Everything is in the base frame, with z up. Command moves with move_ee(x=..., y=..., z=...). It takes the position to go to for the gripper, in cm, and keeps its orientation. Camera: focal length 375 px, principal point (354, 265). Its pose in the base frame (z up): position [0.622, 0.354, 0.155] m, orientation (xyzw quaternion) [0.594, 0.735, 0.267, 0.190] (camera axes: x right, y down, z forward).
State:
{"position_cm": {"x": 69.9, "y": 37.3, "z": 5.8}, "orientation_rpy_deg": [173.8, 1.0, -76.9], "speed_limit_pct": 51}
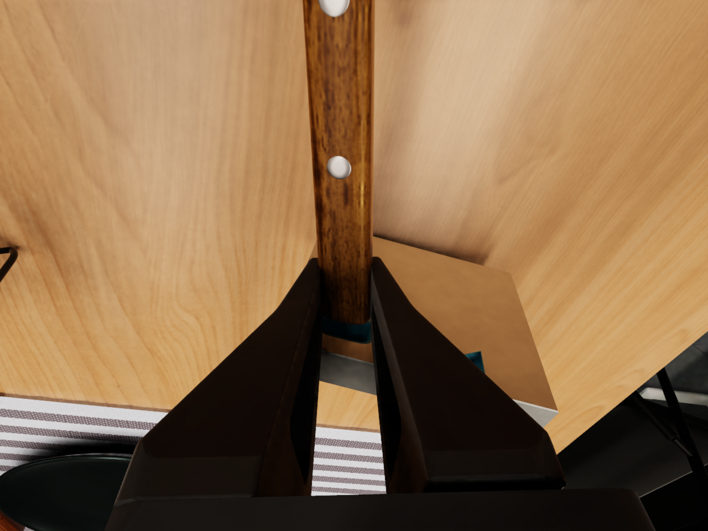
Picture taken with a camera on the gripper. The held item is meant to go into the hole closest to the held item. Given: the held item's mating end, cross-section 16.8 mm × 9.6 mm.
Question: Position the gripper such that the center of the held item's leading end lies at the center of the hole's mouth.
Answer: move_ee(x=70.2, y=37.3, z=6.0)
